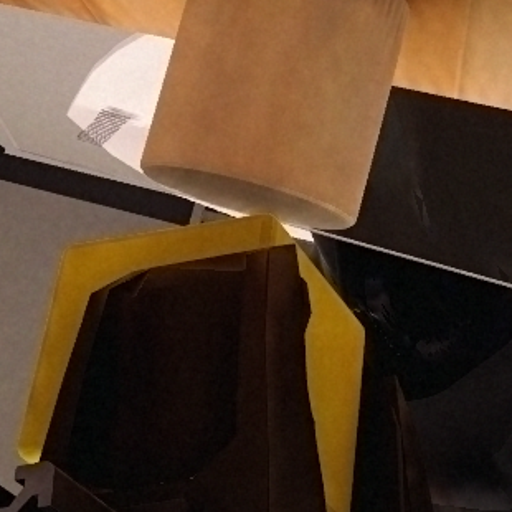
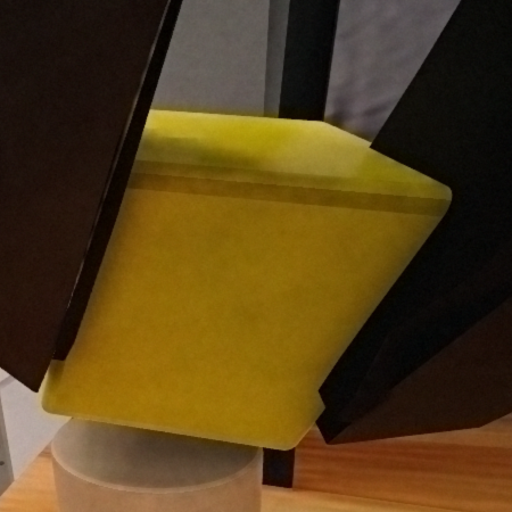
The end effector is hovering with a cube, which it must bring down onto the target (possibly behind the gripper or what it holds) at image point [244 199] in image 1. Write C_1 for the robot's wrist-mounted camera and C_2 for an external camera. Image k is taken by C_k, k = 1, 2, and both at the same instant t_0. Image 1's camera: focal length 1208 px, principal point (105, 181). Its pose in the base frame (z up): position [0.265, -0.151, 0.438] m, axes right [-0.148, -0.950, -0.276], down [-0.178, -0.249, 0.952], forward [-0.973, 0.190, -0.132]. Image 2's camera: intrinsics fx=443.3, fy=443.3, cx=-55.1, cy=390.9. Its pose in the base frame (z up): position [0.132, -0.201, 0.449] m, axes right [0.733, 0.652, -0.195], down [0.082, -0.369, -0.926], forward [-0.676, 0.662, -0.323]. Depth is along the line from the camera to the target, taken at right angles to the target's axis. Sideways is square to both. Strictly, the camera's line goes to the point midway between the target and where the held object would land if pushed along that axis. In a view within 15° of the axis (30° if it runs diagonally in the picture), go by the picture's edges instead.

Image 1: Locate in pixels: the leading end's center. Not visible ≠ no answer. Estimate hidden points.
(216, 284)

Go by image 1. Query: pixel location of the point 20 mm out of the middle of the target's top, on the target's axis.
(203, 349)

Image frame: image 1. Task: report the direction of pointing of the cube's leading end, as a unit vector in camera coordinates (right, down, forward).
[0.18, -0.82, 0.54]

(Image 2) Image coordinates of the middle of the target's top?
(146, 436)

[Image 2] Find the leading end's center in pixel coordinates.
(144, 362)

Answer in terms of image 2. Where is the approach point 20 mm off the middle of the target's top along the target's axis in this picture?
(139, 305)

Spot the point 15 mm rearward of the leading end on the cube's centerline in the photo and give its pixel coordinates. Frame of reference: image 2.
(185, 264)

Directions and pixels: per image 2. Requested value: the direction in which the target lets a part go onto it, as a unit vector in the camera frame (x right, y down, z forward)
[0.20, 0.93, 0.32]

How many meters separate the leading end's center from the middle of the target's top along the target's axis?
0.0116 m

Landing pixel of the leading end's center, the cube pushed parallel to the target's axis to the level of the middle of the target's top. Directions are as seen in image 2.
(148, 434)

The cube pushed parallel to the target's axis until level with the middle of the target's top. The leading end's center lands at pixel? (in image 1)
(240, 198)

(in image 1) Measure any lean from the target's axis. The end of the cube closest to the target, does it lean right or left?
It leans left.

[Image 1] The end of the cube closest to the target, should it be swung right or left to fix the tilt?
It should be swung right.

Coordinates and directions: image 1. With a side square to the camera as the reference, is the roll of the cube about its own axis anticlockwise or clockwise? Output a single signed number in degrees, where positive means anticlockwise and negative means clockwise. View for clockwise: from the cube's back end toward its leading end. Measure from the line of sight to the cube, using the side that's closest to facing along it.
31.2

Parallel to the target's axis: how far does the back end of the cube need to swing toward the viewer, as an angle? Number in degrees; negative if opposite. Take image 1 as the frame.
-24.8

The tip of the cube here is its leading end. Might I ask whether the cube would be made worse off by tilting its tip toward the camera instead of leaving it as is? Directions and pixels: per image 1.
No

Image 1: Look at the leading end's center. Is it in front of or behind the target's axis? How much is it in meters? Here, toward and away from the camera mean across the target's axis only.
0.0000 m
